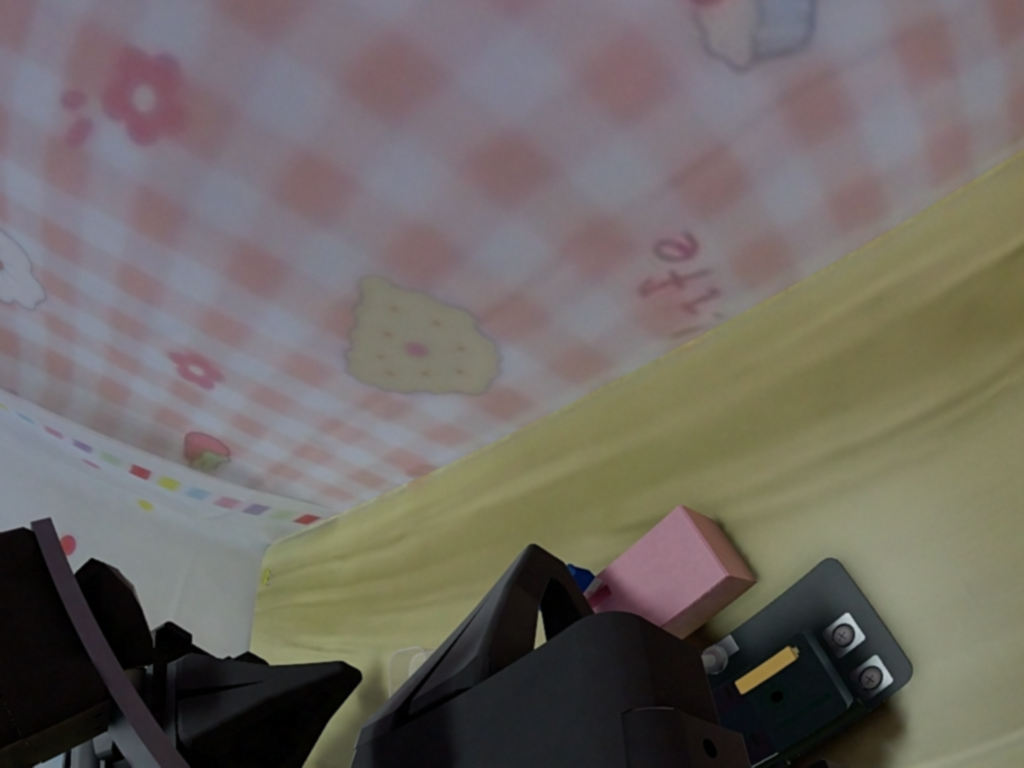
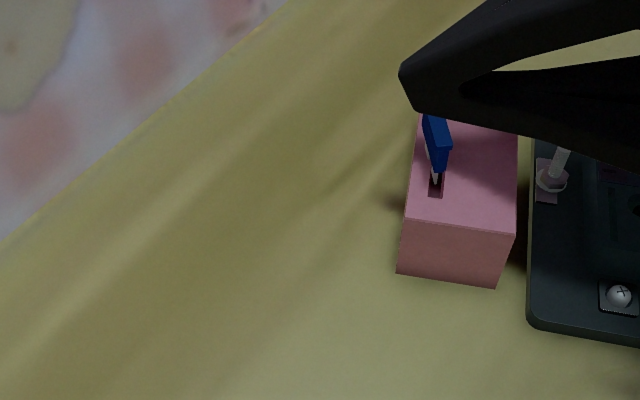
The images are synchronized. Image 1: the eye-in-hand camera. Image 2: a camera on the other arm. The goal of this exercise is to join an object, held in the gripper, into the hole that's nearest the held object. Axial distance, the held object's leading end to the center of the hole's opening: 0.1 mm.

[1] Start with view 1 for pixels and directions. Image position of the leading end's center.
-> (590, 596)
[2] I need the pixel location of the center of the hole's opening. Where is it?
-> (589, 604)
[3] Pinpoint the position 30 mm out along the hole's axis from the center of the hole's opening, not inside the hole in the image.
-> (528, 595)
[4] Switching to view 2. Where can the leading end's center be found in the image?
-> (430, 165)
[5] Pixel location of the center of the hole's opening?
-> (437, 171)
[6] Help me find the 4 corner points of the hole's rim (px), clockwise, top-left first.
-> (433, 145), (447, 148), (442, 199), (427, 196)
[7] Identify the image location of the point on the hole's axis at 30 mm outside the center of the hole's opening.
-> (454, 92)
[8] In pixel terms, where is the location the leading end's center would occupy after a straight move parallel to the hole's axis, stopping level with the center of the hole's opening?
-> (430, 165)
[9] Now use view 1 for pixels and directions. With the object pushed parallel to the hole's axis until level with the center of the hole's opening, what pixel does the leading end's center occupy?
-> (590, 596)
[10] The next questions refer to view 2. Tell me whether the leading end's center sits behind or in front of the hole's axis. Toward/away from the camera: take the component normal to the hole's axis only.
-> Behind
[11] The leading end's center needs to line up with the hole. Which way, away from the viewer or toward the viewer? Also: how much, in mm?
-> Toward, 1.7 mm
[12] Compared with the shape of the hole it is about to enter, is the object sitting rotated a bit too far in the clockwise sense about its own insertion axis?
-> No
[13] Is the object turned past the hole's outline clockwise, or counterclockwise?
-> counterclockwise
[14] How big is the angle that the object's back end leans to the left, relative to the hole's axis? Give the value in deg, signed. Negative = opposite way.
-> 1
